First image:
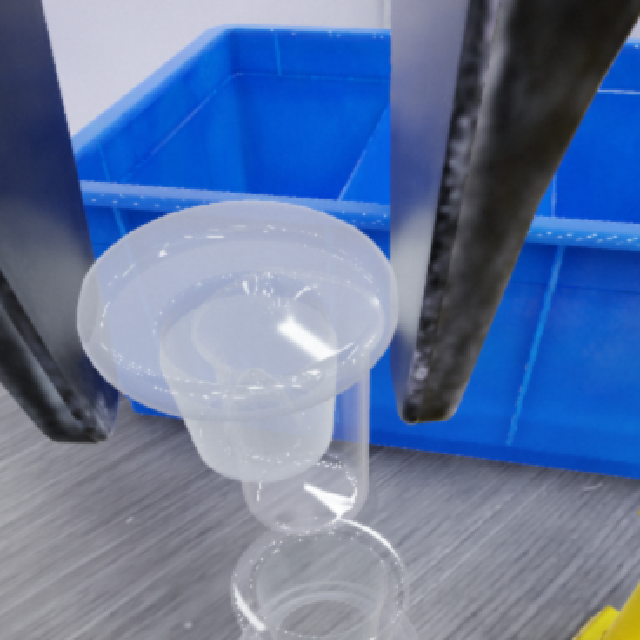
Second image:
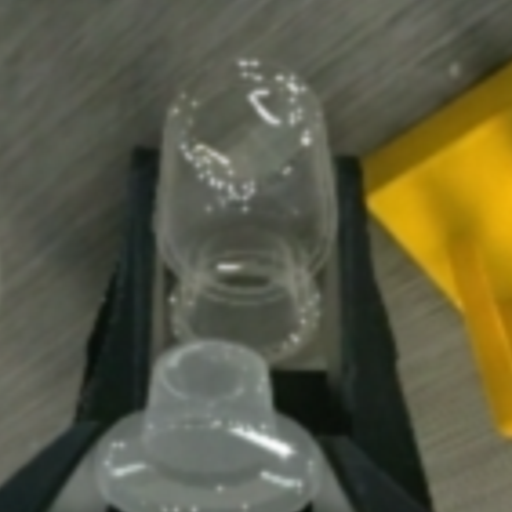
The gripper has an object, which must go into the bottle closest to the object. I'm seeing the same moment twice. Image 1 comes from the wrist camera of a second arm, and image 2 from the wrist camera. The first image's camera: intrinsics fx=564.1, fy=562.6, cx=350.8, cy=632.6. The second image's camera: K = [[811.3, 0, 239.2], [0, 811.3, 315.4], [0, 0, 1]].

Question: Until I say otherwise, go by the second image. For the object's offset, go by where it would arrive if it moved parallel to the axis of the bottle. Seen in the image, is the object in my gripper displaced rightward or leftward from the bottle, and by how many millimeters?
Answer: Leftward, 6.6 mm
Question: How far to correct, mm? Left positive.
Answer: -6.6 mm
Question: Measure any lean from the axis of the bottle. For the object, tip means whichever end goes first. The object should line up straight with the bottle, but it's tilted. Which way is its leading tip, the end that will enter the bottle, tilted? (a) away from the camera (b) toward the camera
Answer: b
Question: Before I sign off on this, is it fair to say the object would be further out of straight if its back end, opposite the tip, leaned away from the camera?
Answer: Yes
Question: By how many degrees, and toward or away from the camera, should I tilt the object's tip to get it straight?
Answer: 5.2 degrees, away from the camera.
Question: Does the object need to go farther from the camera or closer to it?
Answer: Farther from the camera, by 10.0 mm.
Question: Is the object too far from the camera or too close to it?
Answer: Too close to the camera, by 10.0 mm.
